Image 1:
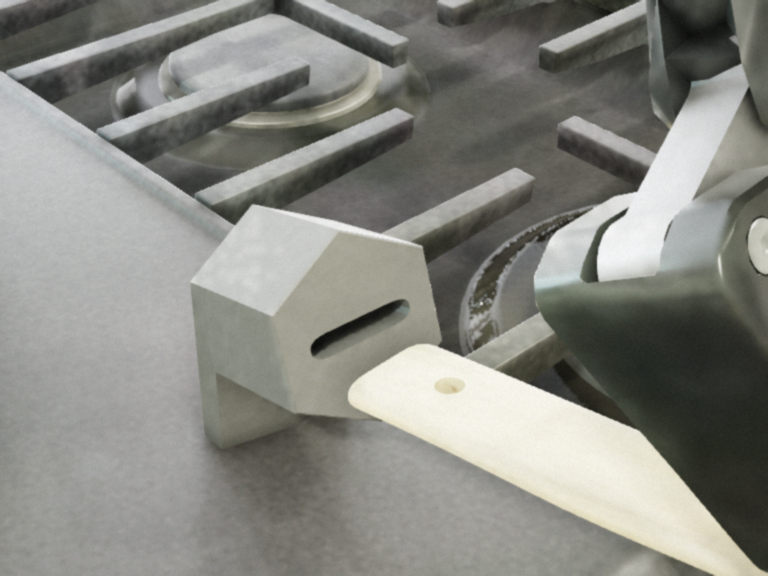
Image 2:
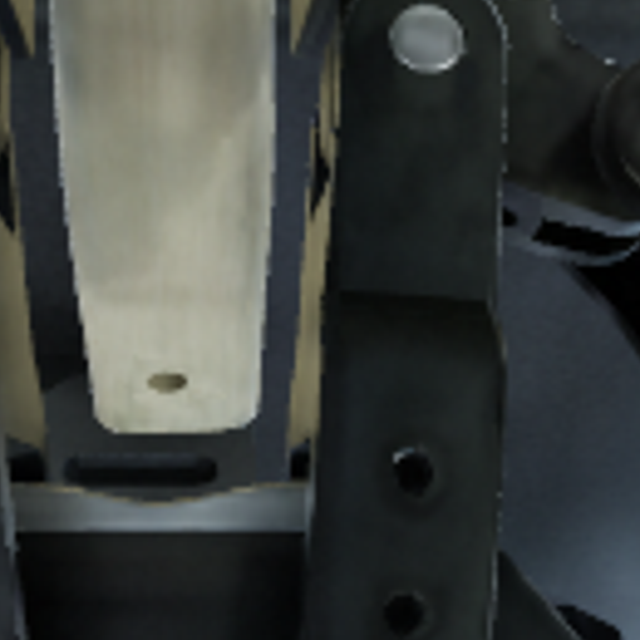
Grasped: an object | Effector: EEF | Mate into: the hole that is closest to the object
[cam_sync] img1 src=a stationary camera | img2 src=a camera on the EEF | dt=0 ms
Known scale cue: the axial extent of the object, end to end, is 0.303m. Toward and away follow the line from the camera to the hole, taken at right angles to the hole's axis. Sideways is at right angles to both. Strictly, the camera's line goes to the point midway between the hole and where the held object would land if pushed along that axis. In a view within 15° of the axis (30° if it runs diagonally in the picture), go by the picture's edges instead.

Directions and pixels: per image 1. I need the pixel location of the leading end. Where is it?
(384, 371)
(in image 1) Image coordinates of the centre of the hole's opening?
(361, 328)
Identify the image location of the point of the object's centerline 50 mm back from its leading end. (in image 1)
(573, 452)
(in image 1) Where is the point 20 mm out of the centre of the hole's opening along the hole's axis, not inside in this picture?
(414, 349)
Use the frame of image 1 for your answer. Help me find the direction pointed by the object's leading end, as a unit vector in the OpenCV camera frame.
[-0.73, -0.27, 0.63]
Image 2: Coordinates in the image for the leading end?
(177, 419)
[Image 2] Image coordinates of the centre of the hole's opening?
(140, 470)
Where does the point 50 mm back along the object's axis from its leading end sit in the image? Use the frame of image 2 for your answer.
(170, 253)
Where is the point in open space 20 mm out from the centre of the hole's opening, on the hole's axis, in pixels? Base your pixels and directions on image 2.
(158, 436)
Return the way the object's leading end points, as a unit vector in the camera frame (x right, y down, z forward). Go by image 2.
[0.00, 0.65, 0.76]
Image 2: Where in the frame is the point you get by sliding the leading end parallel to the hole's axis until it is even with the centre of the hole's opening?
(164, 443)
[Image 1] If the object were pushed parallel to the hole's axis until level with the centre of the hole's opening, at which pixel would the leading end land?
(350, 356)
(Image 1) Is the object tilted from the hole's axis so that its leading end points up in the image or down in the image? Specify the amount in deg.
0°
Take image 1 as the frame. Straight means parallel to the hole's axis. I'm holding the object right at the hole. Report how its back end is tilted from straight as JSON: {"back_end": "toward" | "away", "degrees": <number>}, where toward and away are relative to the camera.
{"back_end": "away", "degrees": 14}
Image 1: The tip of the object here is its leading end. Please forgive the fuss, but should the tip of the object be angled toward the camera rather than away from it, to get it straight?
No
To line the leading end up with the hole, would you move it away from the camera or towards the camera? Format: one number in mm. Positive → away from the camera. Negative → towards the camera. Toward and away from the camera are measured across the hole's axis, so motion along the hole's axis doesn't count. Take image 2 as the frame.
-6.5
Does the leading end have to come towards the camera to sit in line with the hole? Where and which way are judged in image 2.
yes
